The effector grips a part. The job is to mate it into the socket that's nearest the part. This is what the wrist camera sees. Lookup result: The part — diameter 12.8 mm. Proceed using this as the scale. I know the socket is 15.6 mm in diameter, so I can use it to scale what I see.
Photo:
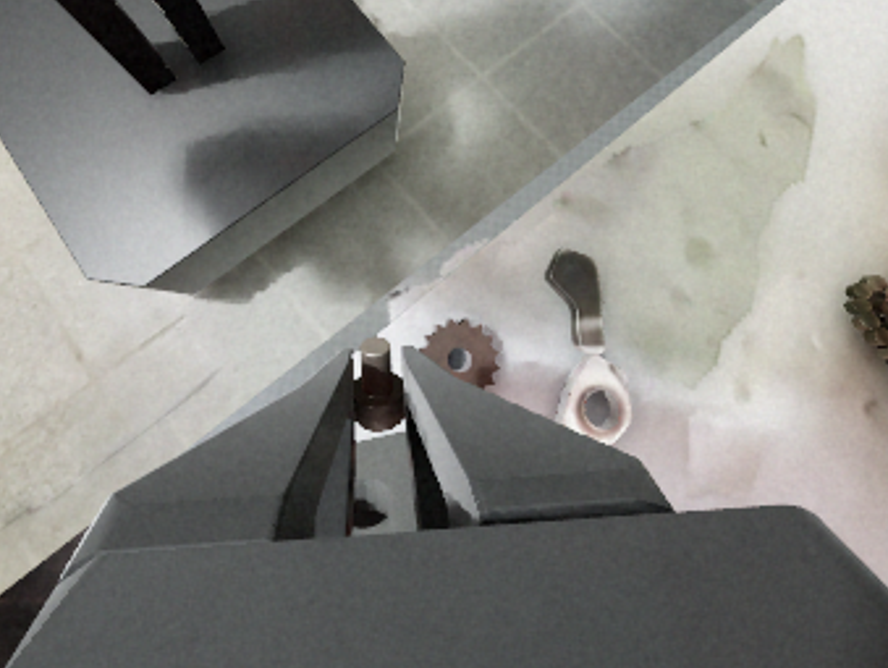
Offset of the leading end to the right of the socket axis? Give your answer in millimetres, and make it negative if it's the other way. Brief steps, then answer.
Leading end at [379, 412], socket at [364, 502]
Gap along the axis ≈ 35.0 mm
Pushed straight in, it lands at [387, 522]
Its miss has a component of 20.6 px to the right
Scale that way ≈ 3.74 px/mm
Offset = 20.6 / 3.74 = 5.5 mm
=> 5.5

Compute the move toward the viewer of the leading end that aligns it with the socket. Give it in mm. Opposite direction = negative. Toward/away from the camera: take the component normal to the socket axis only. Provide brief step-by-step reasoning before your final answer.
Leading end at [379, 412], socket at [364, 502]
Gap along the axis ≈ 35.0 mm
Pushed straight in, it lands at [387, 522]
Its miss has a component of 23.0 px toward the viewer
Scale that way ≈ 3.29 px/mm
Offset = 23.0 / 3.29 = 7.0 mm
=> -7.0
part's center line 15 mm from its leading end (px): [376, 362]
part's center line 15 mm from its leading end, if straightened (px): [376, 358]
